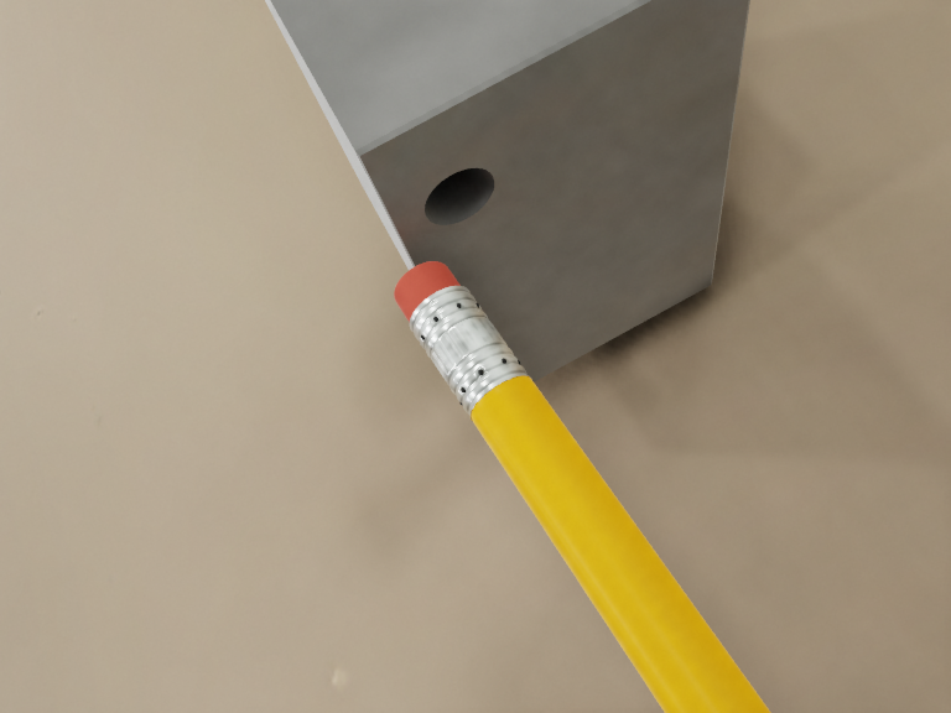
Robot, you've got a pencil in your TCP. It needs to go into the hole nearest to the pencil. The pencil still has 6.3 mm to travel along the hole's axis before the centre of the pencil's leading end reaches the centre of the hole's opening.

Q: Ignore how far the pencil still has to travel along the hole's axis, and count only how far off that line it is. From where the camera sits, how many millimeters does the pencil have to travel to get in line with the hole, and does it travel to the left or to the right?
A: 8.3 mm, to the right
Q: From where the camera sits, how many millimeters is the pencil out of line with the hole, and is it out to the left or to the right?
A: 8.3 mm, to the left
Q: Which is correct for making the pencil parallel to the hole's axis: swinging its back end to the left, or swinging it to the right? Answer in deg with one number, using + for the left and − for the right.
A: +4.6
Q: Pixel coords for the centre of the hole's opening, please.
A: (459, 197)
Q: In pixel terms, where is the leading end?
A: (418, 280)
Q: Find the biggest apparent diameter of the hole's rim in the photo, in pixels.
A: 78 px
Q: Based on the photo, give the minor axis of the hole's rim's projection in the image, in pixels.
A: 45 px
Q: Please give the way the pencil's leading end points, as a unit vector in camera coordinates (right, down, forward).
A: [-0.51, -0.74, 0.43]
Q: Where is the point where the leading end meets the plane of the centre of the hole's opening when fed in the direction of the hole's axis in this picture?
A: (395, 237)
